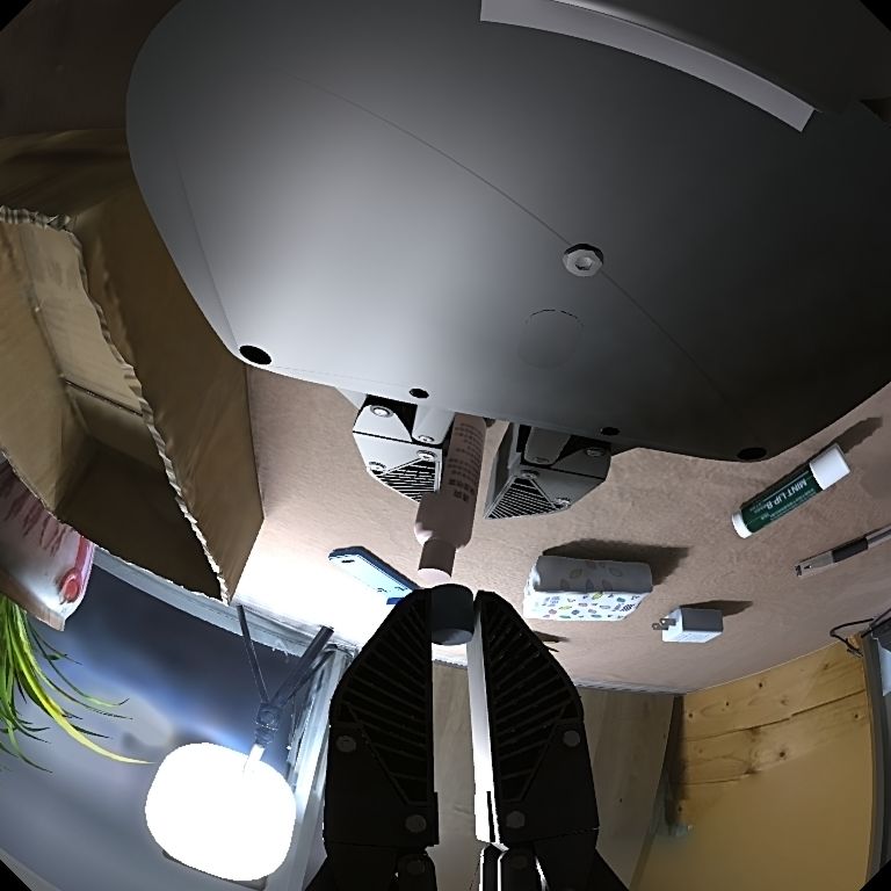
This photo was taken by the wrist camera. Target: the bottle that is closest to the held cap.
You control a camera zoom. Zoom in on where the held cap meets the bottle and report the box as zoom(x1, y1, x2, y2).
zoom(370, 540, 510, 680)
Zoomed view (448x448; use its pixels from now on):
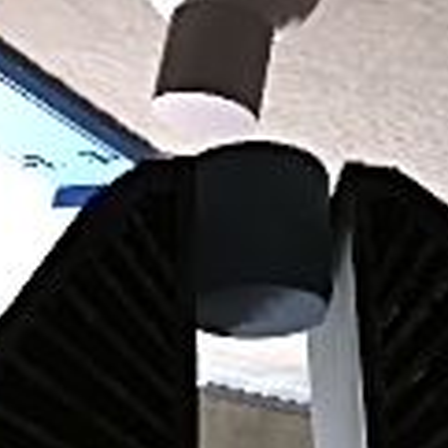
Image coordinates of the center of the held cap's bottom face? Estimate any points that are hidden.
(252, 175)
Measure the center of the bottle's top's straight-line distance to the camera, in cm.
14.3 cm
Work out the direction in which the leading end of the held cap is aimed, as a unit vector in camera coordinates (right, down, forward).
[-0.03, -0.65, 0.76]
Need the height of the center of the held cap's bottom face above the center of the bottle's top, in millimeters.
8.1 mm
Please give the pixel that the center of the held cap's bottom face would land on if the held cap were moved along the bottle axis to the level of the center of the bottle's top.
(264, 102)
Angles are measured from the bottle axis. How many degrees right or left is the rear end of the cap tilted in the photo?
10° right.
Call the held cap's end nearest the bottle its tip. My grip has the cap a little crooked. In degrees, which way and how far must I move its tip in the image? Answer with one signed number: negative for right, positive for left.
-10°
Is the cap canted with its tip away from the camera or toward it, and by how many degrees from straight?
Tip away from the camera, 9°
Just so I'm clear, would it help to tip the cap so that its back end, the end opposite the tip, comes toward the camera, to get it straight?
No
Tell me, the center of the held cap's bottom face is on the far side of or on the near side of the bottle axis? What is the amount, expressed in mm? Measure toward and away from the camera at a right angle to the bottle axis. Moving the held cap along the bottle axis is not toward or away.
Near side, 6.3 mm
